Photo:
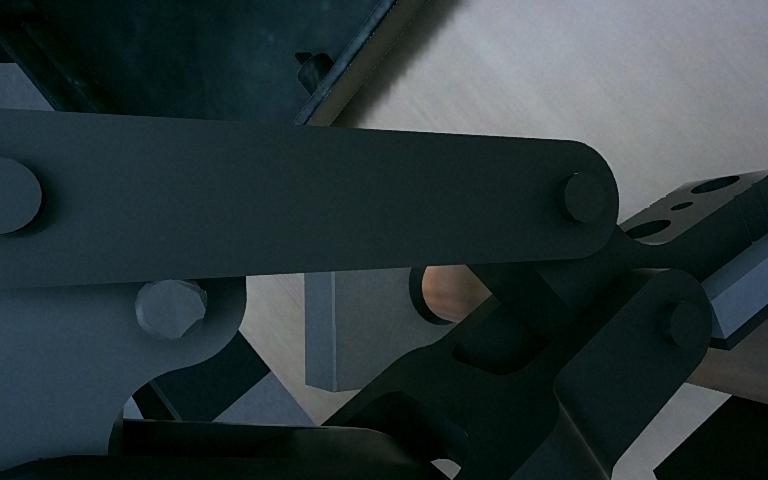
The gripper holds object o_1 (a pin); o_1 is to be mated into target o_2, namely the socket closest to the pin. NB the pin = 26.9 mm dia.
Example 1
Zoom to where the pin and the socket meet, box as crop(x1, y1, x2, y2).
crop(370, 240, 510, 380)
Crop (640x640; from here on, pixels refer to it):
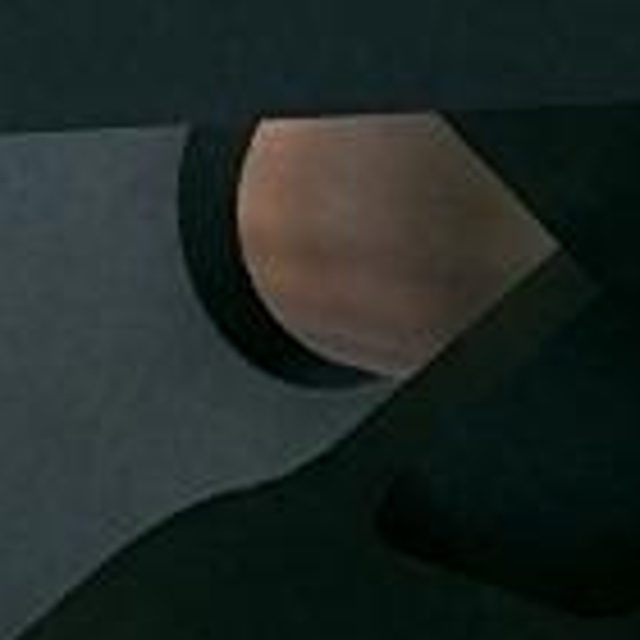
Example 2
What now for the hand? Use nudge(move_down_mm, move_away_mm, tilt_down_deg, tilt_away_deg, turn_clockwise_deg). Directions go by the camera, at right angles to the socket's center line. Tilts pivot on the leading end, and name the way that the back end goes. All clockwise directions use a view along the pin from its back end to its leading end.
nudge(-0.1, -1.7, -6, 12, 0)
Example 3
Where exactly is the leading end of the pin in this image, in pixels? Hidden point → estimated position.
(373, 206)
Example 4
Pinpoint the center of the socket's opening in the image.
(324, 210)
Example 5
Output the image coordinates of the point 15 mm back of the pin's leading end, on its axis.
(461, 216)
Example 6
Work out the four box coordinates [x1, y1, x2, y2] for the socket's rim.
[177, 34, 459, 389]
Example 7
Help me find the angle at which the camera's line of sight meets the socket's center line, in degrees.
38
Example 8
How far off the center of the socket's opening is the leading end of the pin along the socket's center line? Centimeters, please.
0.47 cm
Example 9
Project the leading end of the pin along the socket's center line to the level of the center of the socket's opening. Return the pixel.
(339, 210)
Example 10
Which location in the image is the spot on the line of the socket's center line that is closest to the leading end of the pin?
(358, 207)
